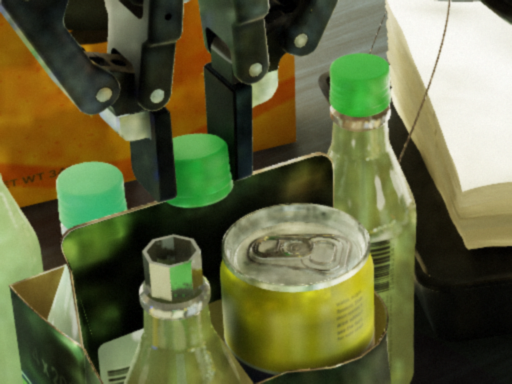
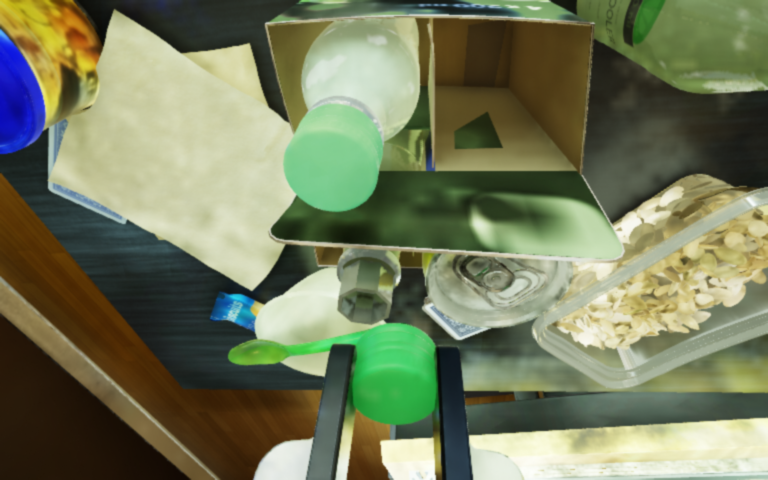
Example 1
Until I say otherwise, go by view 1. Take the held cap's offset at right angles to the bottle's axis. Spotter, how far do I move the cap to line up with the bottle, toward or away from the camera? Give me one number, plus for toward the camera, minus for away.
+7 mm
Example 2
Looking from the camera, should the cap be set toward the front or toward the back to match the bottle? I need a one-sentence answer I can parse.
It should be set toward the front.
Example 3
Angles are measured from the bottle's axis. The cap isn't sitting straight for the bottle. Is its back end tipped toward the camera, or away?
Away
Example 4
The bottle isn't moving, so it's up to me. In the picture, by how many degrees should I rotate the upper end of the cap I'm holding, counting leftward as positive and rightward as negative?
-3.2°
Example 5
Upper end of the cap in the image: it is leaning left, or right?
left
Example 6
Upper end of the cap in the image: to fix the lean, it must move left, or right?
right
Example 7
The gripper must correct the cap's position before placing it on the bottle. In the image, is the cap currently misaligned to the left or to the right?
To the right
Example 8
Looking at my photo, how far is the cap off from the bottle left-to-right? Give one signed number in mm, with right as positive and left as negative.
+11 mm
